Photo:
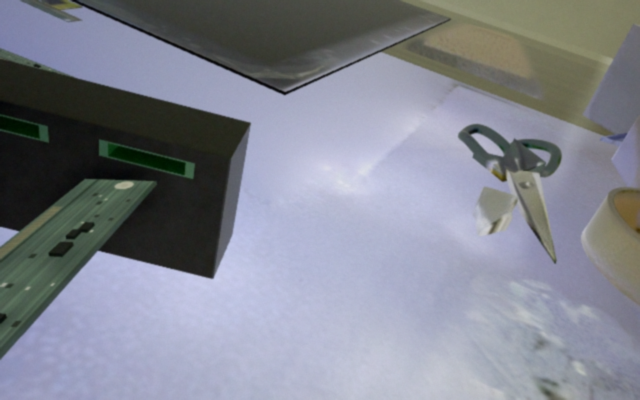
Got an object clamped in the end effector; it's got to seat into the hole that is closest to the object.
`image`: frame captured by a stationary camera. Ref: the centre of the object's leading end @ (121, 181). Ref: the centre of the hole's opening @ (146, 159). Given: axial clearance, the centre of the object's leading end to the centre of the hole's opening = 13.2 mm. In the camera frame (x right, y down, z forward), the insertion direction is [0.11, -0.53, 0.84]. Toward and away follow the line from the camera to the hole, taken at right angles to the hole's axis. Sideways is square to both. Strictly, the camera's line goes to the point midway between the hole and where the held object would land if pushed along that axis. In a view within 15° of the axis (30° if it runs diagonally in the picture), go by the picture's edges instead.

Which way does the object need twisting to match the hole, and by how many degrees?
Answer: Clockwise, 13°

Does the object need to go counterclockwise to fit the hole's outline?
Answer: No

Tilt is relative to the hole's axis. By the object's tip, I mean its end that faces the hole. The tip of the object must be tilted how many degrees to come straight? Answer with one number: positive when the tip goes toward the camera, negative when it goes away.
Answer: +7°

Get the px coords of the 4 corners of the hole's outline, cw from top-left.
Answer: (107, 143), (185, 162), (184, 175), (107, 156)

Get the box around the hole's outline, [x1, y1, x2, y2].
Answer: [107, 143, 185, 175]

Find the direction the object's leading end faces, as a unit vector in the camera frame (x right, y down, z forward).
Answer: [0.06, -0.42, 0.90]

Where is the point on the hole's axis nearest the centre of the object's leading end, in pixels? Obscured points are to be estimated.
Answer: (127, 182)

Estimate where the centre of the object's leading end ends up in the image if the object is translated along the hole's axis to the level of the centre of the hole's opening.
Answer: (140, 159)
